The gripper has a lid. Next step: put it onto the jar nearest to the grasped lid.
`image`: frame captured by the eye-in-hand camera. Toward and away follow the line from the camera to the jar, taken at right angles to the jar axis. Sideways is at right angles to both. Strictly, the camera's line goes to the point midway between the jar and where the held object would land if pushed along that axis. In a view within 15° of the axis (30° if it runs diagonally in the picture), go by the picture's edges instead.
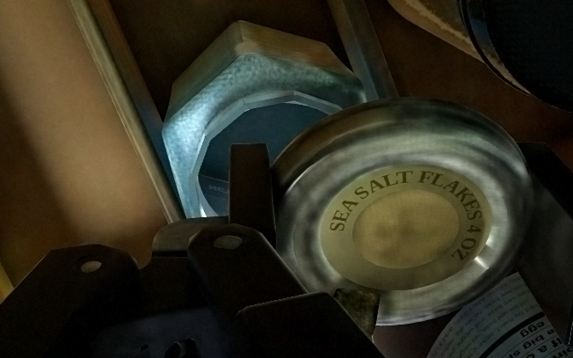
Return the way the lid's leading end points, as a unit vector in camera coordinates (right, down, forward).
[-0.03, -0.57, 0.82]

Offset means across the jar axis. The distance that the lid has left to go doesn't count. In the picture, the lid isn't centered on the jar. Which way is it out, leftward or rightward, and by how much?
Rightward, 18 mm

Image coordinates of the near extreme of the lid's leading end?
(338,109)

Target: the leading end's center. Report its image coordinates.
(392,208)

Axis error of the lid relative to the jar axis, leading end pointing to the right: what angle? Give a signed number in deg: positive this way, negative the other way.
+10

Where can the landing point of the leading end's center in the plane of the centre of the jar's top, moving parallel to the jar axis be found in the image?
(359,157)

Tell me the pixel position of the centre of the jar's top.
(285,189)

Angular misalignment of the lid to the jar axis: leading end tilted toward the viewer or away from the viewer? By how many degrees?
Toward, 18 degrees

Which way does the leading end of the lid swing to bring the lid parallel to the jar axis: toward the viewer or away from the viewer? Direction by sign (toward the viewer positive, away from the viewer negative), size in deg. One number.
-18
